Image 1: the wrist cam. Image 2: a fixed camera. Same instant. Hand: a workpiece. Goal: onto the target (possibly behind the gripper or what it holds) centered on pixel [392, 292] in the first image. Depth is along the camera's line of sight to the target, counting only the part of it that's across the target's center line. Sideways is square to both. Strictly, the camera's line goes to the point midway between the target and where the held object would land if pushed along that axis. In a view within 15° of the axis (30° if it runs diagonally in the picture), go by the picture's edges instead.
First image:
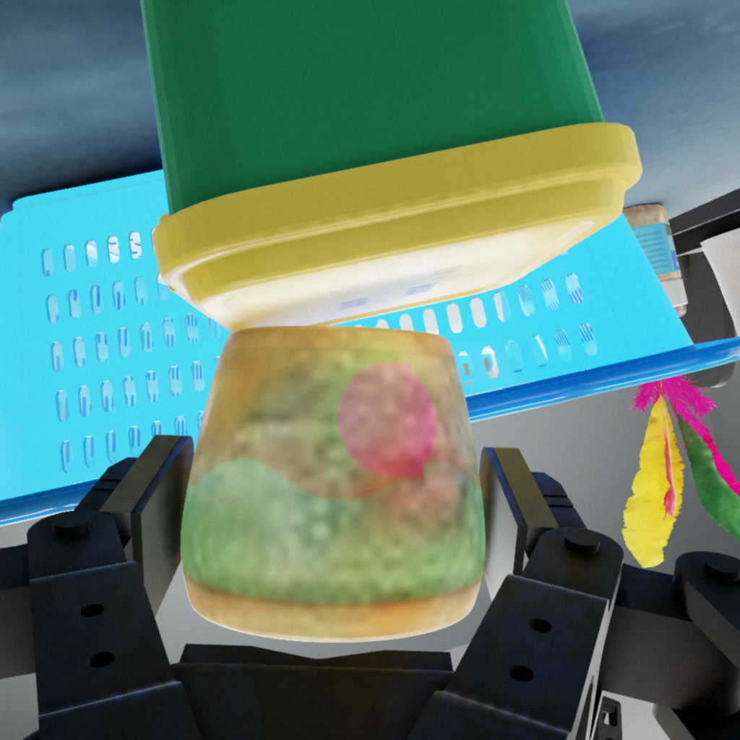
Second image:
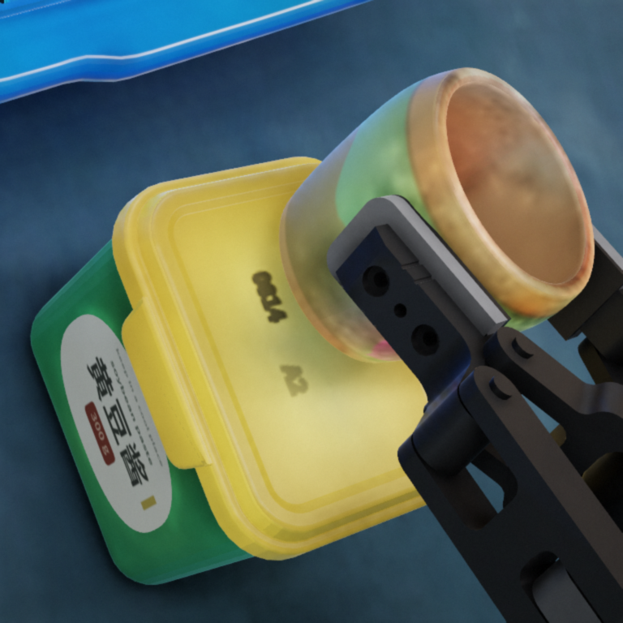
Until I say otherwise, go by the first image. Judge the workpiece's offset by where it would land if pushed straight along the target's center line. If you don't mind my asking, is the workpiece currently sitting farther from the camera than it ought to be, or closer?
farther
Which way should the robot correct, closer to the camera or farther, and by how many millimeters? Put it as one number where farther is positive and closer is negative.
-10.1 mm
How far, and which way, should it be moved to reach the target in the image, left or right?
12.0 mm right
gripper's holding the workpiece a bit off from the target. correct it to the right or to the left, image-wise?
to the right
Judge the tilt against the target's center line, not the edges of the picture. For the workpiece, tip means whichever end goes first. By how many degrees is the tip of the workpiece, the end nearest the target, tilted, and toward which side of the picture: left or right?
14° to the right
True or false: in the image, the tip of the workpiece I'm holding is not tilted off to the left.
True
